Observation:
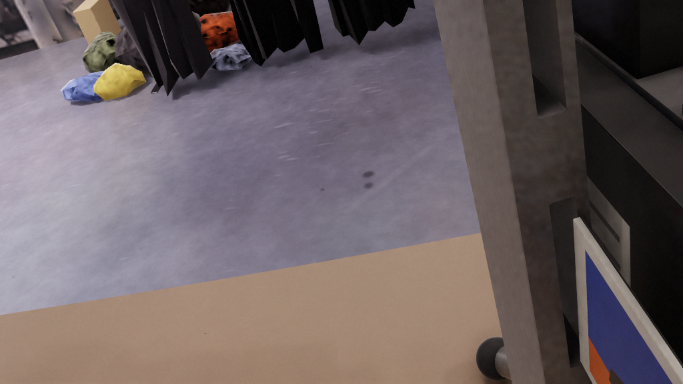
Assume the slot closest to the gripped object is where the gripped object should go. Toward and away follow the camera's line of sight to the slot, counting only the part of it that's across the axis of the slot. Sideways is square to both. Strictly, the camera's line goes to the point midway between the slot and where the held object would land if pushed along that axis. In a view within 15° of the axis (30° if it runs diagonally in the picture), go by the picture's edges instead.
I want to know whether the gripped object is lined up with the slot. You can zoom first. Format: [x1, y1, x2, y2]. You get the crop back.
[373, 74, 683, 384]
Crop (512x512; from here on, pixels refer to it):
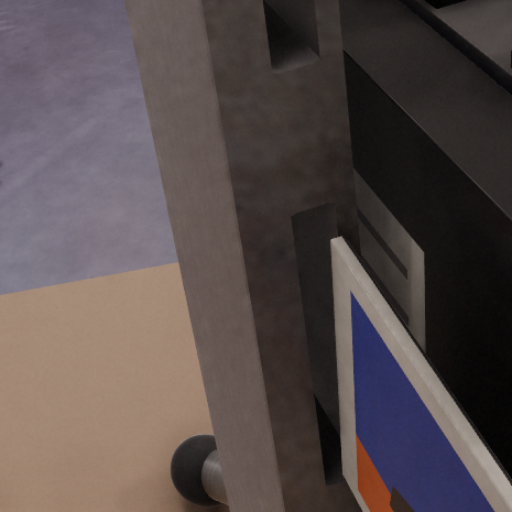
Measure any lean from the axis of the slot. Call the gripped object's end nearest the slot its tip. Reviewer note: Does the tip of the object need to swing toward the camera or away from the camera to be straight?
The tip needs to swing 5° away from the camera.
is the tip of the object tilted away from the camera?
no
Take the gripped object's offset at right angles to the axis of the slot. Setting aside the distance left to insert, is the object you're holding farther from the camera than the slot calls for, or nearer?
Nearer
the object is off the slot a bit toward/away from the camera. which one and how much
toward, 1.3 mm
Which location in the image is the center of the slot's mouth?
(329, 357)
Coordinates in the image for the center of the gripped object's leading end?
(342, 365)
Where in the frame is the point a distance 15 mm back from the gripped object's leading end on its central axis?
(391, 446)
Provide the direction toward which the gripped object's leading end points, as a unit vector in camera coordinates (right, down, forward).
[-0.15, -0.60, 0.78]
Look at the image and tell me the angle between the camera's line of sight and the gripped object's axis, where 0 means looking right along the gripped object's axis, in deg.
54 degrees
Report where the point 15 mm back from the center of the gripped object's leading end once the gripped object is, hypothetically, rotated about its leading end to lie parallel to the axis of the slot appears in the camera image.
(391, 439)
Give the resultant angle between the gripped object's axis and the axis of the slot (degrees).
5 degrees
